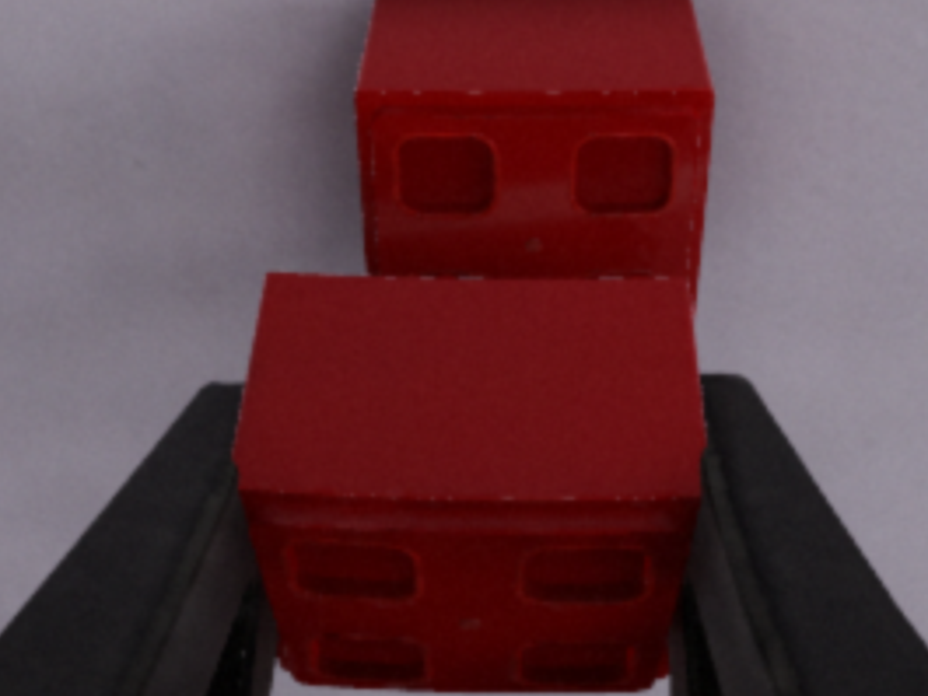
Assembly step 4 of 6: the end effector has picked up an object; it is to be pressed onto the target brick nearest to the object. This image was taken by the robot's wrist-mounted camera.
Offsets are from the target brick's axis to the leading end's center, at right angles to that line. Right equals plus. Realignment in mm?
4 mm
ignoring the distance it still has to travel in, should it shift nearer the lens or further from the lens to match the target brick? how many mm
nearer the lens, 3 mm
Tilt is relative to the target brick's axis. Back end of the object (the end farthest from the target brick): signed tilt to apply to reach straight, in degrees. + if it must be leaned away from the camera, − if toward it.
-10°
